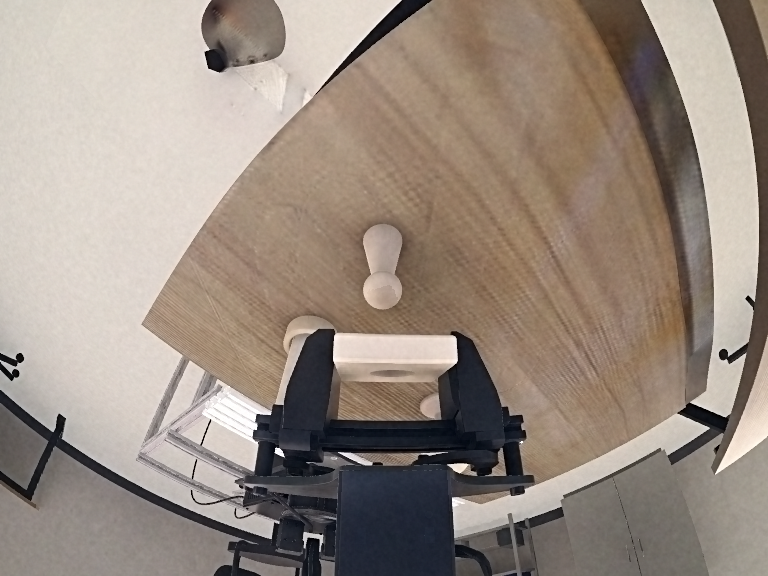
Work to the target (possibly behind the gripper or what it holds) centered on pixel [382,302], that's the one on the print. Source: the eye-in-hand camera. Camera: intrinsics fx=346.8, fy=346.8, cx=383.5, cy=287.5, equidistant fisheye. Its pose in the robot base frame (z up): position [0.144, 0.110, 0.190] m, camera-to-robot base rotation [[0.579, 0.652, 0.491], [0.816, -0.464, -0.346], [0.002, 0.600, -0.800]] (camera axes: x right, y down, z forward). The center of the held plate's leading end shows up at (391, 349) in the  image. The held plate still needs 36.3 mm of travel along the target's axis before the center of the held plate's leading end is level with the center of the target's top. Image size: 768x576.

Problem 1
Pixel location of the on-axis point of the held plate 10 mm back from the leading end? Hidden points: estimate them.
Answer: (391, 373)
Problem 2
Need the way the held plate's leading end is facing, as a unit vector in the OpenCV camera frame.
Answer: [0.01, -0.91, 0.40]
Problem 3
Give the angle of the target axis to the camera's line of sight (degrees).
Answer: 39°
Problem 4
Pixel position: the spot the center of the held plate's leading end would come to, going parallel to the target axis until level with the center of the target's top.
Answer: (390, 294)
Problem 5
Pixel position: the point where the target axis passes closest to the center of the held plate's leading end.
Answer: (382, 357)
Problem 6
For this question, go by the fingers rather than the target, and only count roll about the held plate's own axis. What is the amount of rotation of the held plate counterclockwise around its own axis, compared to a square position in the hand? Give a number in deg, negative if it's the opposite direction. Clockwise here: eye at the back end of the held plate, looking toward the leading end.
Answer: -3
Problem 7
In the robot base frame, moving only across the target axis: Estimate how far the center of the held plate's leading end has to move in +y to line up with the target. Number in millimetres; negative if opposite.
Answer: -5.8
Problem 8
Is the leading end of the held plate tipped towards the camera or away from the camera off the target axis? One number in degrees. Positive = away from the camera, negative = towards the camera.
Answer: -29
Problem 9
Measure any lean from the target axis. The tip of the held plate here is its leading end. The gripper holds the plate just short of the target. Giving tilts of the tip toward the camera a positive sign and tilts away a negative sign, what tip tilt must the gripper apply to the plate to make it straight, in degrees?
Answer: -29°
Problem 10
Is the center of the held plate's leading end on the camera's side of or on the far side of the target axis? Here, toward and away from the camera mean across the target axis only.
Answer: camera's side
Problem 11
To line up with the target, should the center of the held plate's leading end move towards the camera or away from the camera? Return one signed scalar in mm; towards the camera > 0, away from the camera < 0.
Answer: -4.8
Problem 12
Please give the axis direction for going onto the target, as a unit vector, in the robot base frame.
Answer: [0.00, 0.00, -1.00]
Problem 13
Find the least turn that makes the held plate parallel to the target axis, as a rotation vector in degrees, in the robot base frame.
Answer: [-17, -24, 0]
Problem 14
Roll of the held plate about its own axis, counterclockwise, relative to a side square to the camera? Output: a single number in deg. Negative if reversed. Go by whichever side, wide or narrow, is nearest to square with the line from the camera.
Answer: -5
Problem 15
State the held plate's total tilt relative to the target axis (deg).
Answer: 29°
